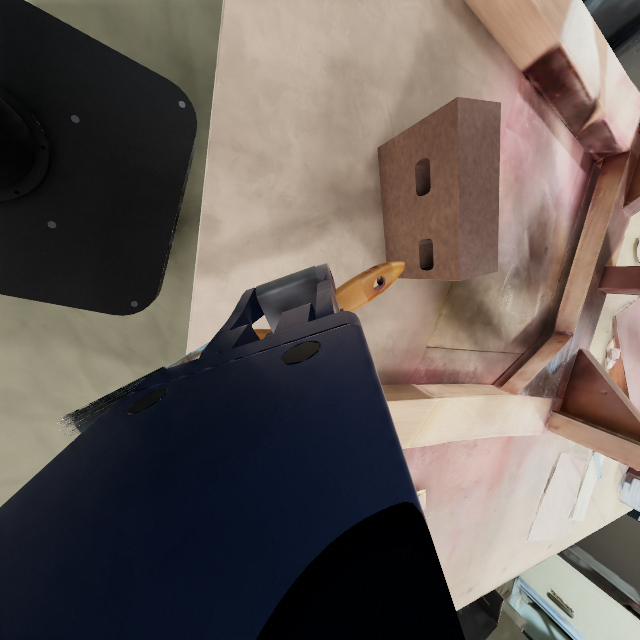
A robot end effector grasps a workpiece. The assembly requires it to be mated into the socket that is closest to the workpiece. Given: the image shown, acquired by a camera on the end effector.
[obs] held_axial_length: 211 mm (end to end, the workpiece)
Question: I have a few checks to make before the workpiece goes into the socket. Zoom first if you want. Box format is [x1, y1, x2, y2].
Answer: [300, 180, 480, 360]
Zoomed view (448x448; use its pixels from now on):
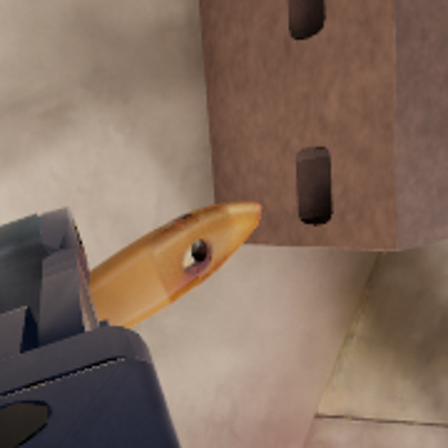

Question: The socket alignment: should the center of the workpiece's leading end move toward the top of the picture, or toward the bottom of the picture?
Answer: up

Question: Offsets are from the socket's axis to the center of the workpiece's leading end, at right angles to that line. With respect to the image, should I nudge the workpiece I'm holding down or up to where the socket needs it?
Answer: up

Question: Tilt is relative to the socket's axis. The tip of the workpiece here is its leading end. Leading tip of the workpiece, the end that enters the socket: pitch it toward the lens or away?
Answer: Toward the lens

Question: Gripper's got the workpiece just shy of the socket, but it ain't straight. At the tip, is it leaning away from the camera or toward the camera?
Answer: Away

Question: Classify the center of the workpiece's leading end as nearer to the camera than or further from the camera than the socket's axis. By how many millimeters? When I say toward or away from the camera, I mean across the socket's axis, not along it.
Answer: nearer, 2.5 mm
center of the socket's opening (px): [313, 186]
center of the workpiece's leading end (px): [258, 206]
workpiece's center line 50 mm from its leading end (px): [142, 278]
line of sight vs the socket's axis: 44 degrees
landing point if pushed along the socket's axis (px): [321, 194]
